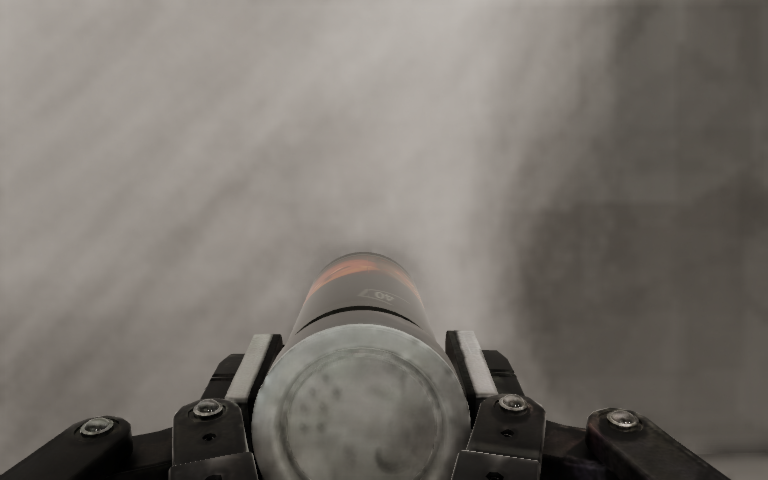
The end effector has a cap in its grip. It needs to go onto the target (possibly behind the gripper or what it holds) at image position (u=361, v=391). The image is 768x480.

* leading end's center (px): (362, 407)
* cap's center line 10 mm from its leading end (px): (361, 427)
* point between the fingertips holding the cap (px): (365, 363)
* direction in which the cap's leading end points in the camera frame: [-0.01, -0.12, 0.99]
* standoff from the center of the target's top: 18 mm
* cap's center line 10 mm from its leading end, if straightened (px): (362, 428)
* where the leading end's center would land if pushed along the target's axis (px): (363, 376)
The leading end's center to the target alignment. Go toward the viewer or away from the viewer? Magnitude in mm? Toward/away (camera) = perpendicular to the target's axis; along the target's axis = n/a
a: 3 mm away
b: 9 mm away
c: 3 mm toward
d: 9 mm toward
a
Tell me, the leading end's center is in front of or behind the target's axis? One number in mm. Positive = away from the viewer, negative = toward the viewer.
-3
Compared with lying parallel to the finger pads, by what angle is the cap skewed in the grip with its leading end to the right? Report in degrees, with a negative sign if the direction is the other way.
0
